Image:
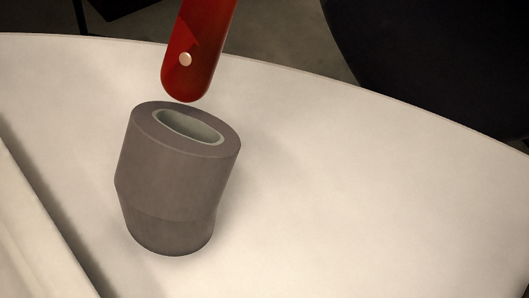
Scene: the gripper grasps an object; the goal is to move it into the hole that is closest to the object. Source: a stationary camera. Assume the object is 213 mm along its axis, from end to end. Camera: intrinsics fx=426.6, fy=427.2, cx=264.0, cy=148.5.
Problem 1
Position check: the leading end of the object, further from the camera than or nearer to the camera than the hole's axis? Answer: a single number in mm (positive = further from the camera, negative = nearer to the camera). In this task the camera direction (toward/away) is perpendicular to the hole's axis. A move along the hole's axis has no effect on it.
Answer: 9.7

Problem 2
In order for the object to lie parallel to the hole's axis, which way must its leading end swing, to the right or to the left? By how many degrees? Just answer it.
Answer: right, 1 deg

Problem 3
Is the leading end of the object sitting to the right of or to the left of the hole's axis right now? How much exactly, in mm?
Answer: left, 6.0 mm

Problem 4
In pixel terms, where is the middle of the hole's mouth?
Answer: [188, 126]

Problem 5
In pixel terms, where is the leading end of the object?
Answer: [178, 99]

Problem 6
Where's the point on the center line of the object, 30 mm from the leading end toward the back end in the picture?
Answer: [204, 17]

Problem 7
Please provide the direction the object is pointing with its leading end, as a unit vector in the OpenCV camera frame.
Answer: [-0.36, 0.84, 0.39]

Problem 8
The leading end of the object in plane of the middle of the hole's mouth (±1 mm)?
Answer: no

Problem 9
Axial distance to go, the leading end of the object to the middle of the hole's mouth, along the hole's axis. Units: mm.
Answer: 4.3 mm

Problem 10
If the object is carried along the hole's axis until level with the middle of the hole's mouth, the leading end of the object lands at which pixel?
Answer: [174, 110]

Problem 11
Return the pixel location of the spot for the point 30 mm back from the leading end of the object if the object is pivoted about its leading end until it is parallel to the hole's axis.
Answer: [203, 17]
